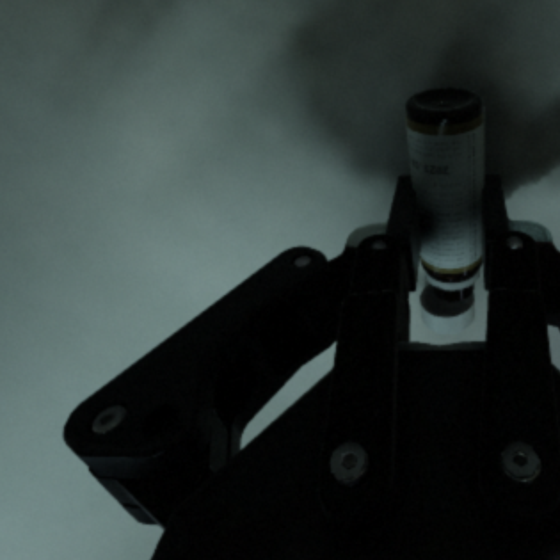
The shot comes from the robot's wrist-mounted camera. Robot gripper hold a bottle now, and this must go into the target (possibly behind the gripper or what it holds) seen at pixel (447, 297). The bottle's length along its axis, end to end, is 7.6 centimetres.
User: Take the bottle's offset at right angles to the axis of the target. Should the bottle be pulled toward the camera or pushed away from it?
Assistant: pulled
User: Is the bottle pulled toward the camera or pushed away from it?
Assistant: pushed
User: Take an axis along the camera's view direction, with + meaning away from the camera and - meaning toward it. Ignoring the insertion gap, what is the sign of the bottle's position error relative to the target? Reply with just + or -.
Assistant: +
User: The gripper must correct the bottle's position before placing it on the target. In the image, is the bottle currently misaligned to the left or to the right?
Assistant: To the right
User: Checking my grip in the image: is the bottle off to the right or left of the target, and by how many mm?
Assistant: Right, 2.6 mm
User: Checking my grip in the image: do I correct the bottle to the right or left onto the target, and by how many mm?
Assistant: Left, 2.6 mm
